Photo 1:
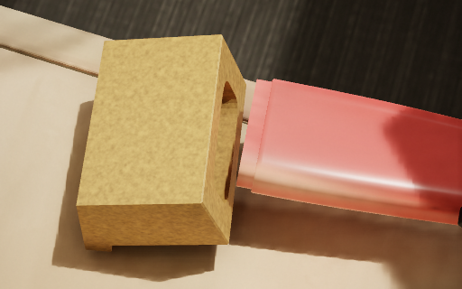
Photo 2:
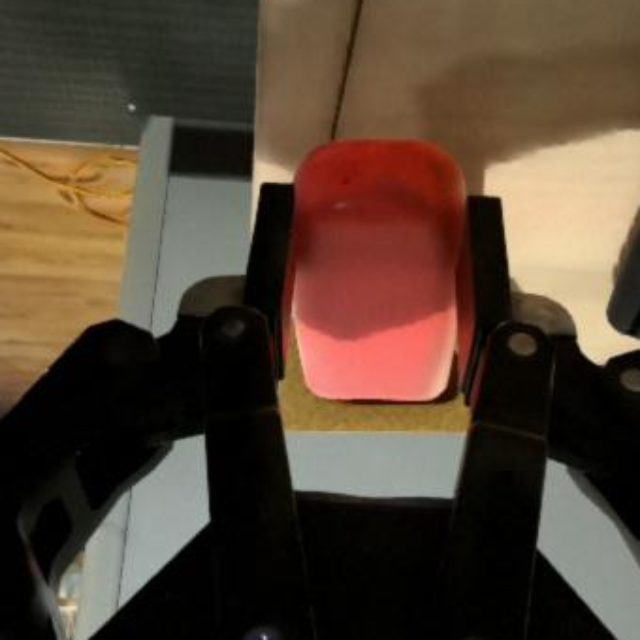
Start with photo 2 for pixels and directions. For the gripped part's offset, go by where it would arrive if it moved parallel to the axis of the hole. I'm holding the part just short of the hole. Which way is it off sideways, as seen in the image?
Left.

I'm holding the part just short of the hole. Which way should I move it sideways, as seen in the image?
Right.

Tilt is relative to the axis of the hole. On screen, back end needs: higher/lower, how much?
Lower, 19.5°

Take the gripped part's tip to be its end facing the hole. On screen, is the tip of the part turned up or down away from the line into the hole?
down

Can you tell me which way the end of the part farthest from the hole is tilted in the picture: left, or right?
Right

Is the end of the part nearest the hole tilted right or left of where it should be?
left
